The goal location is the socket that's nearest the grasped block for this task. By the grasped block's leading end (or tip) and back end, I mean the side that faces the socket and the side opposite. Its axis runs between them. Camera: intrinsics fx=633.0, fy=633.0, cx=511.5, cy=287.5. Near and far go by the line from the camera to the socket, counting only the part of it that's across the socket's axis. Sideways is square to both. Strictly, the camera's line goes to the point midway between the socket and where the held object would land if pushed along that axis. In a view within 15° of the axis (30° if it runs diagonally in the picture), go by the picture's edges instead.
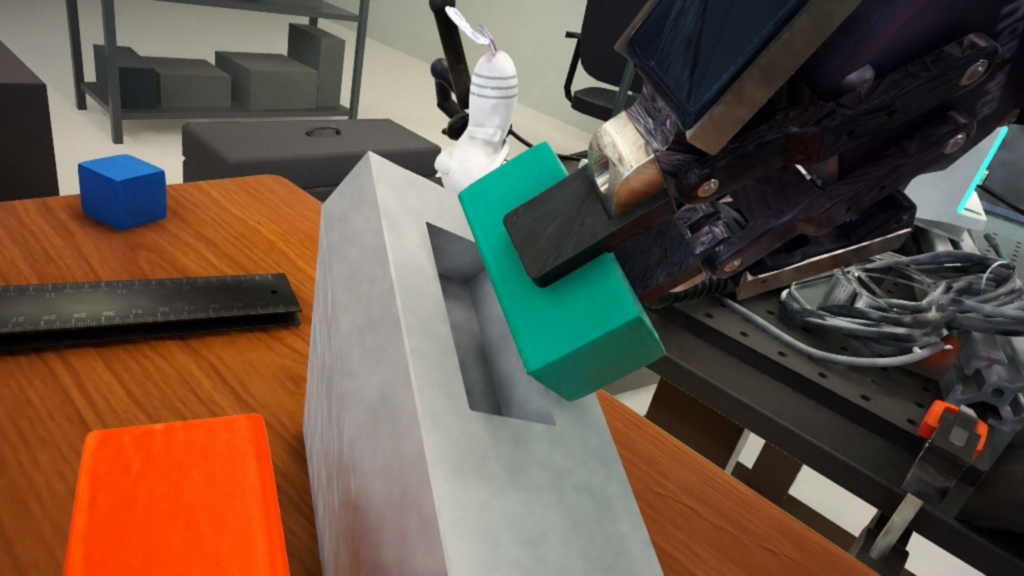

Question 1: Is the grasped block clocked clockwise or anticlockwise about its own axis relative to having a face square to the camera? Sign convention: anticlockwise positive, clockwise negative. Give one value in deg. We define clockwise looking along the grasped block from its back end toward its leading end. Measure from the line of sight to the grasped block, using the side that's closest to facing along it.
-32
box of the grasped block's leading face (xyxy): [454, 191, 570, 405]
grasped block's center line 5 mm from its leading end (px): (526, 286)
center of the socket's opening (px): (487, 319)
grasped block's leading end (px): (511, 295)
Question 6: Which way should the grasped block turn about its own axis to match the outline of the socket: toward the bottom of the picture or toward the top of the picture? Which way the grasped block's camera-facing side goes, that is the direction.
up
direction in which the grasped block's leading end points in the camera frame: [-0.85, 0.49, 0.20]
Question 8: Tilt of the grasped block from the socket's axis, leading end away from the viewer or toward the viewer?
toward
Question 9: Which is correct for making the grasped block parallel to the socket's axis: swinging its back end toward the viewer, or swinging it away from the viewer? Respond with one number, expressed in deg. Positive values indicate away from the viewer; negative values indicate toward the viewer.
-16
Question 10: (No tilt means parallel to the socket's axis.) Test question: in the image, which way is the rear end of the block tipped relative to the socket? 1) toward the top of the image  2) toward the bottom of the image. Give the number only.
2
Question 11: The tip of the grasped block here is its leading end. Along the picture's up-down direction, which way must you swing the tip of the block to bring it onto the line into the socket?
Downward
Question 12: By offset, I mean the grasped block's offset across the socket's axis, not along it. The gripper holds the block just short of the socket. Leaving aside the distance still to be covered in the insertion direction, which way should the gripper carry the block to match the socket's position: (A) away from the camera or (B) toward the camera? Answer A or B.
A
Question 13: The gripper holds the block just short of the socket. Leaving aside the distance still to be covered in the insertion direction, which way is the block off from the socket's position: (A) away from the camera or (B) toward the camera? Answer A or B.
B
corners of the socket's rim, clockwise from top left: (424, 220), (500, 253), (556, 426), (469, 410)
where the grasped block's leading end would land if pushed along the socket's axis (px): (481, 320)
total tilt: 19°
